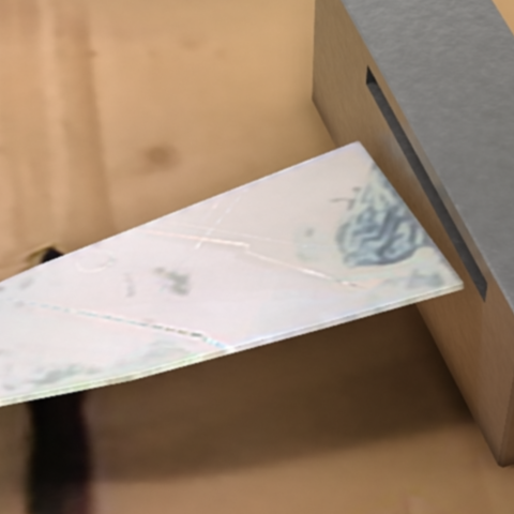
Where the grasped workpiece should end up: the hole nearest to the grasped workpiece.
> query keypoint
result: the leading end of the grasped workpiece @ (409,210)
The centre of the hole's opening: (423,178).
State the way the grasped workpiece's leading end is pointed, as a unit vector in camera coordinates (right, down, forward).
[0.92, -0.30, 0.25]
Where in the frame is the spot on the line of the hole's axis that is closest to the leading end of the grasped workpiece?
(409,183)
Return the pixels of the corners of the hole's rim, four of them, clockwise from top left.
(367,64), (487,283), (484,303), (366,84)
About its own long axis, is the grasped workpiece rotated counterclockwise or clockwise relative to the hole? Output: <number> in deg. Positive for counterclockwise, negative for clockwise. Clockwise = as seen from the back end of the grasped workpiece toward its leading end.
17
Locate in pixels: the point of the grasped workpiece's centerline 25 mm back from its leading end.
(281,251)
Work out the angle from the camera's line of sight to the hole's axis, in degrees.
73
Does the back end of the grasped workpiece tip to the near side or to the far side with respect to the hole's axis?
Far side
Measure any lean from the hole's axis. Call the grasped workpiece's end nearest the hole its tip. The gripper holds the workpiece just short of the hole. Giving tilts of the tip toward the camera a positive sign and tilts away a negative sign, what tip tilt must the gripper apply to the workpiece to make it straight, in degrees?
-2°
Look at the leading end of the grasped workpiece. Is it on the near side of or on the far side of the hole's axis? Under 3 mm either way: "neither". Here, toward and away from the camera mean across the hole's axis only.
Far side
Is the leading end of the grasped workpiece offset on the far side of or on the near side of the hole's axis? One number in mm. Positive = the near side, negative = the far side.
-4.5
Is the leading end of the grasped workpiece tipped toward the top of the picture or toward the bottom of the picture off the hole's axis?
Up
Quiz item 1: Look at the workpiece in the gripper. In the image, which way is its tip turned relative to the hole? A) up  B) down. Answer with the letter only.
A
